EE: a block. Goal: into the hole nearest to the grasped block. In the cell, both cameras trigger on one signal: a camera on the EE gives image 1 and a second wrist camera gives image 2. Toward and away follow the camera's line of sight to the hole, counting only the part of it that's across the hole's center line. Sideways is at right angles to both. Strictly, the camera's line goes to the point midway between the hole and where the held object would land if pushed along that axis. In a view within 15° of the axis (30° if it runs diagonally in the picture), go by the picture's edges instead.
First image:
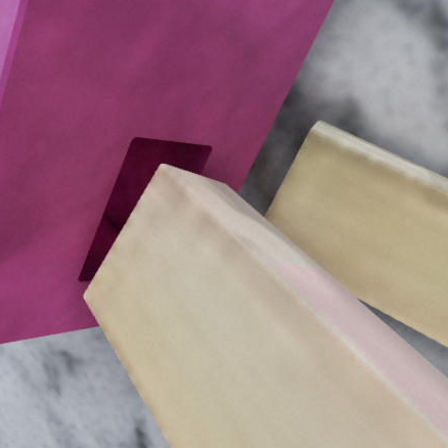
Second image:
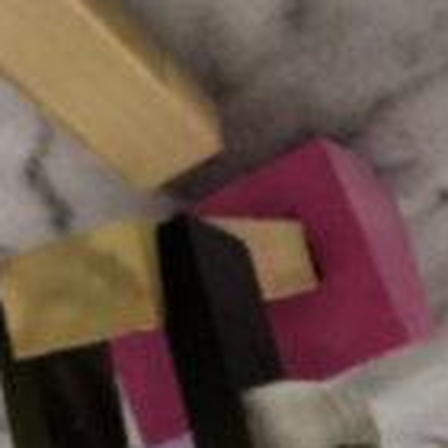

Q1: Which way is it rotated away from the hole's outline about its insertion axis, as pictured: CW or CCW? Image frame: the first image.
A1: CW
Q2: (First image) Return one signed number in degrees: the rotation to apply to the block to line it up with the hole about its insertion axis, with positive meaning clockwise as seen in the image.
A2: -10
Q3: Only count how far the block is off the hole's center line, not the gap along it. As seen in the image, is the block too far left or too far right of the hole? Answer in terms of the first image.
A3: Too far left
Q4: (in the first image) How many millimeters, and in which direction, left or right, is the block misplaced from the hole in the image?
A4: 1.6 mm, left
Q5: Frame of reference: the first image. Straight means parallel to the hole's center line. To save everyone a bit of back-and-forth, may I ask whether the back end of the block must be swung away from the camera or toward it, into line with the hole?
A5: Away
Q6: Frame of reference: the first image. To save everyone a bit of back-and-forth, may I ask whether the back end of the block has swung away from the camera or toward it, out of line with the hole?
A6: Toward
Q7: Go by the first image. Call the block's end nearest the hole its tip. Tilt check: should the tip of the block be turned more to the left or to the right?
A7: left
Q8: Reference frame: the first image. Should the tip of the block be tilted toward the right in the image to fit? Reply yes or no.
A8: no
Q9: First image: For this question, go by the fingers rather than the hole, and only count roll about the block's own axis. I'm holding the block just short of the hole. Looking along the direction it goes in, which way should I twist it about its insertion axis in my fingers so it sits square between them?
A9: Counterclockwise
